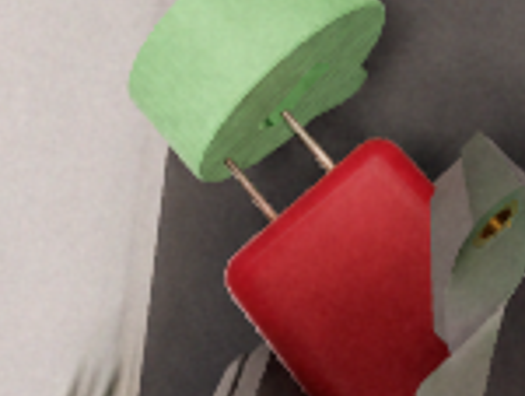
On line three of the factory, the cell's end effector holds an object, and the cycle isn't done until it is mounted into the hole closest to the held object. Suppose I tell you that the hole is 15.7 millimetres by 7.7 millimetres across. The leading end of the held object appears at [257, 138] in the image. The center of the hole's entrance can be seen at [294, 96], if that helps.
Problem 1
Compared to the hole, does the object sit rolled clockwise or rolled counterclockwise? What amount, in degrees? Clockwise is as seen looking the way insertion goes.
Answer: 23° clockwise
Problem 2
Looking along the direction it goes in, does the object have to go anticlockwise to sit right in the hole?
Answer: Yes
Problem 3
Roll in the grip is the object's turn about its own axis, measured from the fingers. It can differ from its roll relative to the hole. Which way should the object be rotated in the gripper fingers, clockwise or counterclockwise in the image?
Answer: Counterclockwise
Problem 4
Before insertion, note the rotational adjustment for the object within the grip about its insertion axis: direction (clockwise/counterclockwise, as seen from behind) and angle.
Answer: Counterclockwise, 17°
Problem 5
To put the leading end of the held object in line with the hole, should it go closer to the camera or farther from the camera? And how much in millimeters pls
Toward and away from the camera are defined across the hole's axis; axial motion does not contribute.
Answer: Unclear from this view: somewhere between 2.0 mm closer and 9.0 mm farther. A closer look or another angle would help.
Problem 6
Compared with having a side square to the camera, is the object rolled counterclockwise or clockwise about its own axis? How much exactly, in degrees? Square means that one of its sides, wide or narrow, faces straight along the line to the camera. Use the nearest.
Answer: 1° clockwise
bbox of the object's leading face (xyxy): [221, 106, 291, 169]
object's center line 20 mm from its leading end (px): [332, 226]
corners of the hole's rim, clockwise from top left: [315, 63], [331, 63], [275, 126], [257, 128]
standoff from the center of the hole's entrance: 1.8 mm
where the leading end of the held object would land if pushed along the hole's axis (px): [250, 131]
